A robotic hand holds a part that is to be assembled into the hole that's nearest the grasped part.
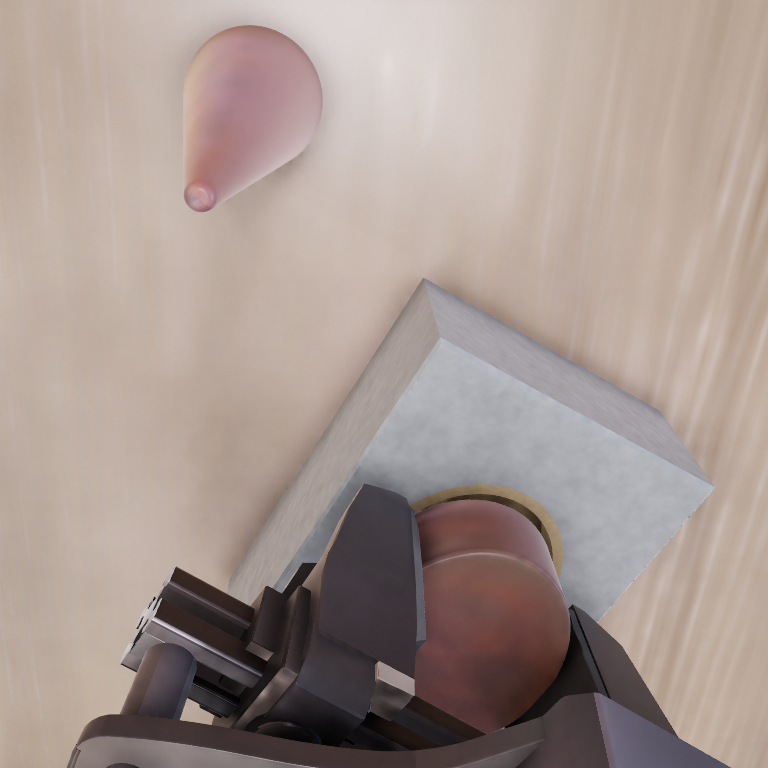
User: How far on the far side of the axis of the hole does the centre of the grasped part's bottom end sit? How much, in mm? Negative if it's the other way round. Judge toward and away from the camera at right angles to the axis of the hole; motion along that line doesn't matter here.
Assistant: -6.9
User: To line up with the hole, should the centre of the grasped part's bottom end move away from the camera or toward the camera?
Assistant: Away
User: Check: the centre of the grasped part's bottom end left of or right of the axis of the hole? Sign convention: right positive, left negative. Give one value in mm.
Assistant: -1.5
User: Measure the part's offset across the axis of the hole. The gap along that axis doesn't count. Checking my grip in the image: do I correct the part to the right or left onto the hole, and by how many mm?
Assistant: Right, 1.5 mm
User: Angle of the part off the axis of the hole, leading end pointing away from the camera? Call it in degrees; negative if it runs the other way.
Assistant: 5.4
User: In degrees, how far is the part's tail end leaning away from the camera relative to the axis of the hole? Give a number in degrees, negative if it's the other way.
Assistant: -5.4
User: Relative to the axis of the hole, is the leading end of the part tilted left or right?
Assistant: Right
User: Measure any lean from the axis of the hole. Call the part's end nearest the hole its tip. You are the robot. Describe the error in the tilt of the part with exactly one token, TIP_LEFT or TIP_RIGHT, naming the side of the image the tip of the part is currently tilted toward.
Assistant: TIP_RIGHT
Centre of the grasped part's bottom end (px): (451, 592)
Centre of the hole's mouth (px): (457, 580)
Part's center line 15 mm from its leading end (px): (458, 644)
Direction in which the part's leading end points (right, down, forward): [-0.01, -0.36, 0.93]
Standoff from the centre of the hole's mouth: 11.6 mm
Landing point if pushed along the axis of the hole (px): (444, 554)
